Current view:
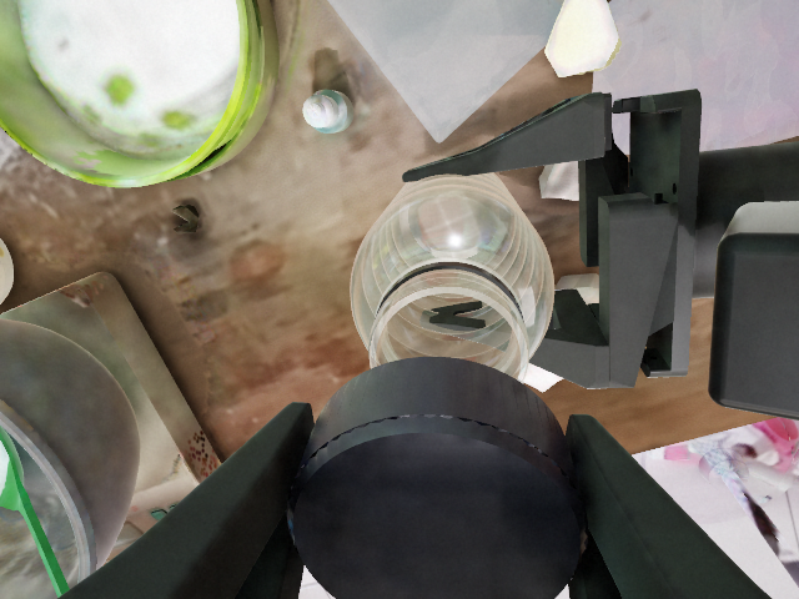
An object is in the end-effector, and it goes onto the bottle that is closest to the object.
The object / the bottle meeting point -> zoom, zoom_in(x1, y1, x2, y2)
zoom_in(170, 149, 620, 599)
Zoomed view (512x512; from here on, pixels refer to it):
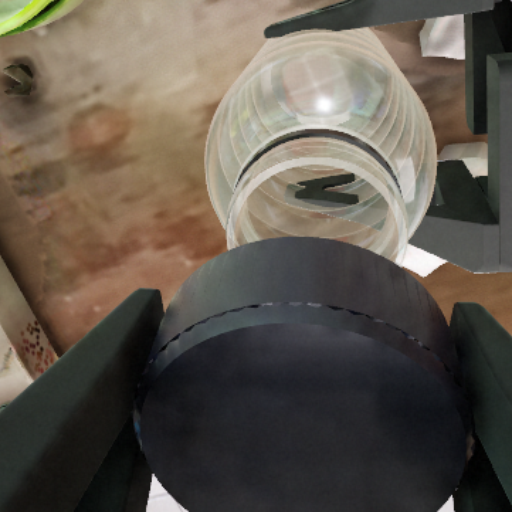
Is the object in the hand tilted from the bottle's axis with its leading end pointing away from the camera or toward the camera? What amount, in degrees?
6° toward
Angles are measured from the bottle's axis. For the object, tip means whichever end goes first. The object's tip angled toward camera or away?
toward
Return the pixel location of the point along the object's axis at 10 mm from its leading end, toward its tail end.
(300, 422)
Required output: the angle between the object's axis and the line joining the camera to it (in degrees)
43
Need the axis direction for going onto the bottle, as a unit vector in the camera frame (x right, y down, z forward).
[0.10, -0.33, 0.94]
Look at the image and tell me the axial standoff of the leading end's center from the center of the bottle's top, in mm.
42.8
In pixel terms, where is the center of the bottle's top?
(315, 242)
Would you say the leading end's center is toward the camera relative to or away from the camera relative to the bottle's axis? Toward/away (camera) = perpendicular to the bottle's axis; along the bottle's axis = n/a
Toward
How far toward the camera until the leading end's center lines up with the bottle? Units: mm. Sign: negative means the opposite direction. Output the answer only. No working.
-3.7
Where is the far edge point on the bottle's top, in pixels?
(312, 320)
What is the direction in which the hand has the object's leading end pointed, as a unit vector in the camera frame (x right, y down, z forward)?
[0.10, -0.43, 0.90]
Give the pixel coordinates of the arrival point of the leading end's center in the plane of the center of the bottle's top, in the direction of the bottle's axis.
(310, 225)
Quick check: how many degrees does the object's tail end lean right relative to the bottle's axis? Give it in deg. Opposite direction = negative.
0
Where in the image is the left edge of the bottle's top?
(225, 237)
